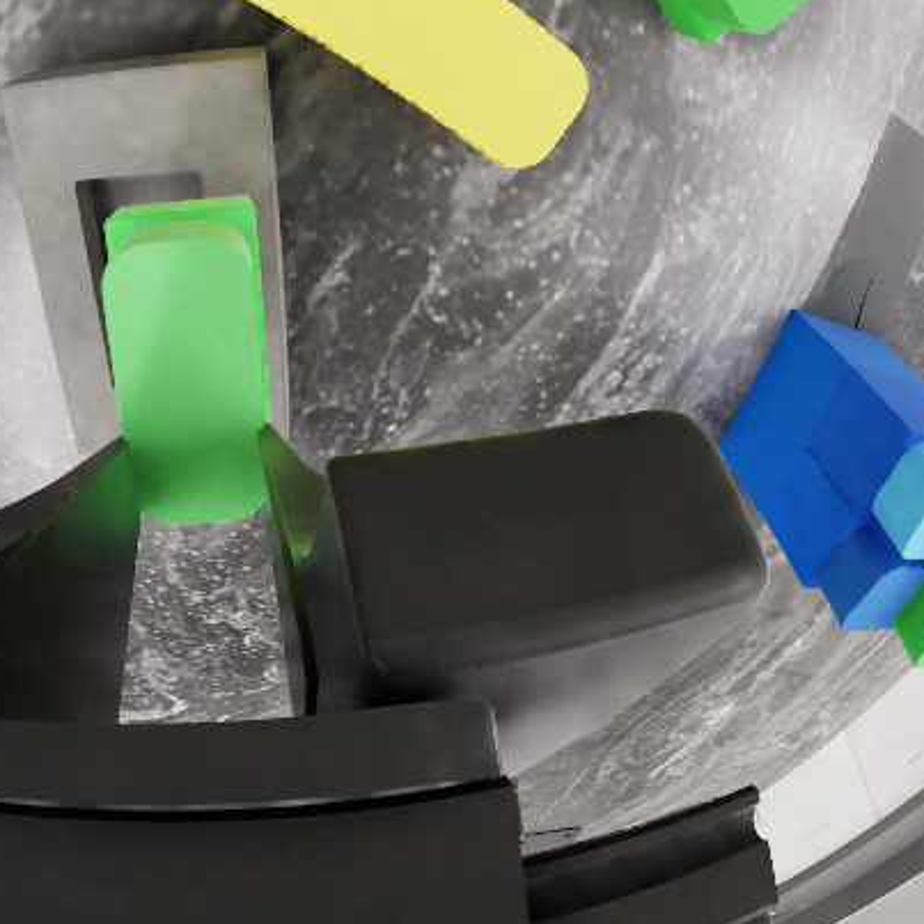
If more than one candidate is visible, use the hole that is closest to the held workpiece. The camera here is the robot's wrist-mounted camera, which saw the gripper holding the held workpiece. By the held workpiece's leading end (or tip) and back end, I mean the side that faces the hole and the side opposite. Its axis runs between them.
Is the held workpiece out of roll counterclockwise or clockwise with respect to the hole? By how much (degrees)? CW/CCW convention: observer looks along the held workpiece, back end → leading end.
0°
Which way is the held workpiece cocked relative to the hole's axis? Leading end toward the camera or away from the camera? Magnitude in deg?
Away, 12°
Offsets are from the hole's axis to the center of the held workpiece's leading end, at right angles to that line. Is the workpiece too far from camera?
No
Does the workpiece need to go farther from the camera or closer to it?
Farther from the camera, by 6.3 mm.
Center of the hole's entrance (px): x=152, y=289
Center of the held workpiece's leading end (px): x=196, y=330
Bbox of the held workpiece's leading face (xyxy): [116, 194, 269, 450]
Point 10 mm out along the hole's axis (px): x=145, y=306
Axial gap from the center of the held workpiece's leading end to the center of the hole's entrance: 23.9 mm
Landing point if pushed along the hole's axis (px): x=208, y=287
